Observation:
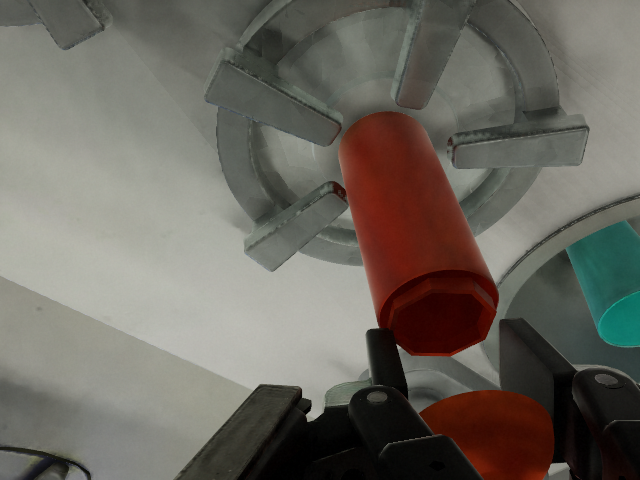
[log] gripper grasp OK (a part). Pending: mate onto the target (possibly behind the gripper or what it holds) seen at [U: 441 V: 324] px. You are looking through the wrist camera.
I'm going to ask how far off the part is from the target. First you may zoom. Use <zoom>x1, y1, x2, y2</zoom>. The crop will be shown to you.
<zoom>270, 150, 600, 480</zoom>
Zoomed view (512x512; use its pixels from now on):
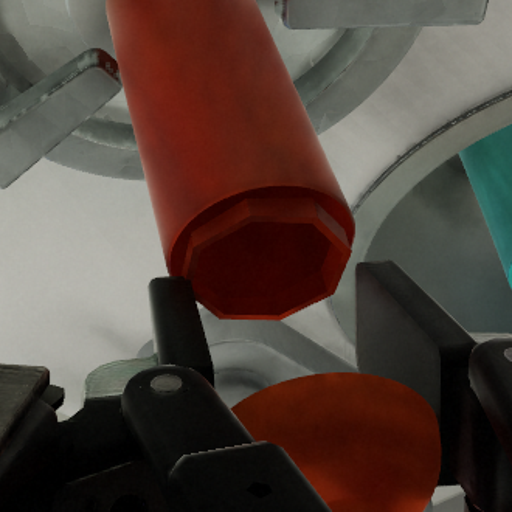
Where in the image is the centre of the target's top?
(266, 271)
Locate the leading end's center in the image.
(317, 447)
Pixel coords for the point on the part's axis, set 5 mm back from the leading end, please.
(325, 477)
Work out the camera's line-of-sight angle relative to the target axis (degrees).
51°
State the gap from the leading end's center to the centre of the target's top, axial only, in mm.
32.1 mm
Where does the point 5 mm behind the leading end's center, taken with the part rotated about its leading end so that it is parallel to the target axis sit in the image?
(325, 479)
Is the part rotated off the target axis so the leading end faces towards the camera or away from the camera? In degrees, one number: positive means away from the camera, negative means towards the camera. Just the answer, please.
7
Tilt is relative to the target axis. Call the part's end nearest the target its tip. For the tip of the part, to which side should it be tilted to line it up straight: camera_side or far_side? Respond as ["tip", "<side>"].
["tip", "camera_side"]
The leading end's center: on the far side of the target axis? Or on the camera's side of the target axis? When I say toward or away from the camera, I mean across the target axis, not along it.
far side
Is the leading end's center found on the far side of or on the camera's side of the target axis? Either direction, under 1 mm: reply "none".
far side
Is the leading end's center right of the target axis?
yes
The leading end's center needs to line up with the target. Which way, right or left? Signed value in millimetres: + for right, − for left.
-1.1
